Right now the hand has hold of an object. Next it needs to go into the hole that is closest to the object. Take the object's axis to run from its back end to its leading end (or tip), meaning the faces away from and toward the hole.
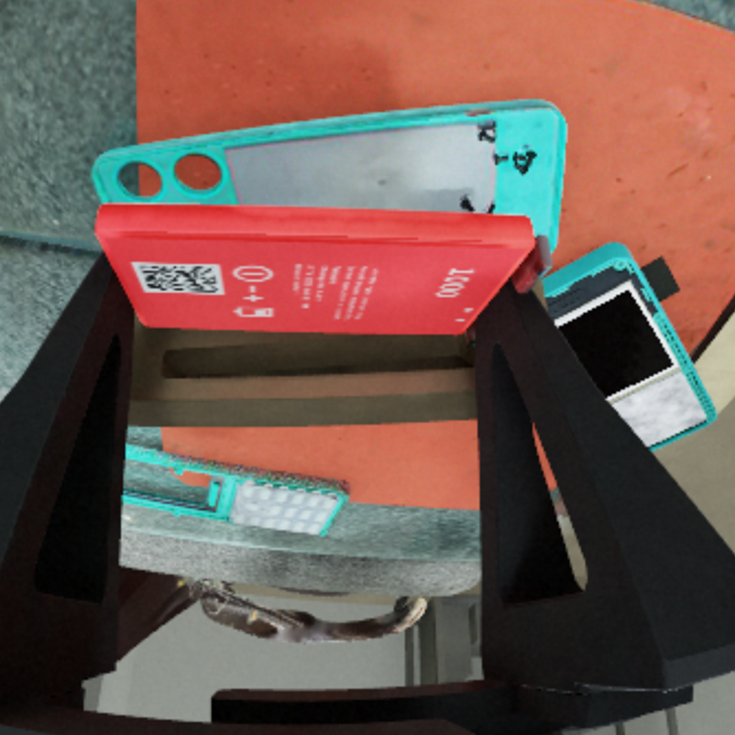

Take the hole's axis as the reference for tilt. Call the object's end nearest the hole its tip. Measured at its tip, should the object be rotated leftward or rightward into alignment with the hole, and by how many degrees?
Rightward, 9°
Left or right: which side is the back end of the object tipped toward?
Right
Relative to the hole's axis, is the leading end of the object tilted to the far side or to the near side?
far side
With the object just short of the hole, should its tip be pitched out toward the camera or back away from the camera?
Out toward the camera
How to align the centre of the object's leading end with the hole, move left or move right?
left
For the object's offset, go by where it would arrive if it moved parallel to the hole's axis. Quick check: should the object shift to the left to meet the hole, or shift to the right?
It should shift to the left.
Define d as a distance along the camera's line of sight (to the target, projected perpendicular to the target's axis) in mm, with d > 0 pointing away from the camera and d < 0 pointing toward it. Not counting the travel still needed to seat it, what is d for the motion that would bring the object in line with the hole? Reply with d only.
-2
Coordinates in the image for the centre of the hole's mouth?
(315, 354)
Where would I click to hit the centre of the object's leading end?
(311, 322)
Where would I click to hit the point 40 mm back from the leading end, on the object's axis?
(326, 230)
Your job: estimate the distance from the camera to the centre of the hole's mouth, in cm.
14.0 cm
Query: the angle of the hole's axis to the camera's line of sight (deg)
27 degrees
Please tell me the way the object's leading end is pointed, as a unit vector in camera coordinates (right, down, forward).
[-0.07, 0.42, 0.91]
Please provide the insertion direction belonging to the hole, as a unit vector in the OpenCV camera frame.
[0.16, 0.54, 0.83]
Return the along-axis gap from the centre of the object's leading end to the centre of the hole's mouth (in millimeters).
9 mm
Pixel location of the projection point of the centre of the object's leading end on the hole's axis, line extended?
(307, 334)
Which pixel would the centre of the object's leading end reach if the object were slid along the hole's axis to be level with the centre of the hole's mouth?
(318, 342)
